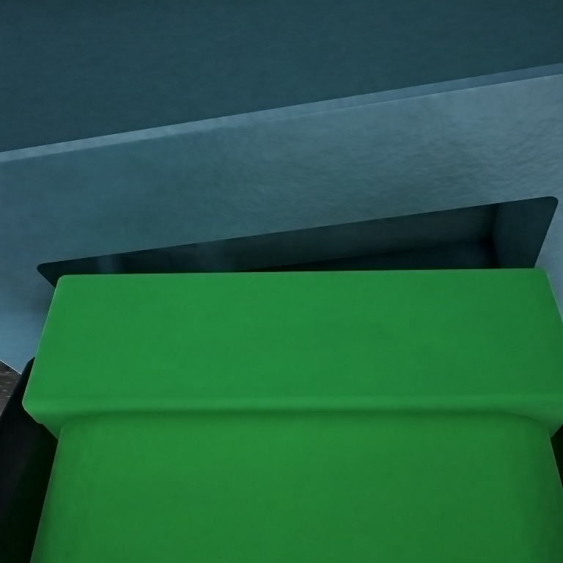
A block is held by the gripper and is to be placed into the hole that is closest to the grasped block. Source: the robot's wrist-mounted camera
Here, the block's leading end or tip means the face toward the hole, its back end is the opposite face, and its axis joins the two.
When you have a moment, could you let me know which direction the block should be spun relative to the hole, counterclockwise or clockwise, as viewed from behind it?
Counterclockwise
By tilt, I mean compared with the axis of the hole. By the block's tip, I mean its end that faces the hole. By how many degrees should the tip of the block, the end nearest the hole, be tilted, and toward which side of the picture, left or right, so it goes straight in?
3° to the left
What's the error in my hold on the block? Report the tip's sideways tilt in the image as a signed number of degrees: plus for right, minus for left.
3°
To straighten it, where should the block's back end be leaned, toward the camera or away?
It should be leaned away from the camera.
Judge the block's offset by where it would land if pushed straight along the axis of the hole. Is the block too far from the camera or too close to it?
Too far from the camera, by 2.0 mm.
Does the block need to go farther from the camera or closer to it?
Closer to the camera, by 2.0 mm.
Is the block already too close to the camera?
No
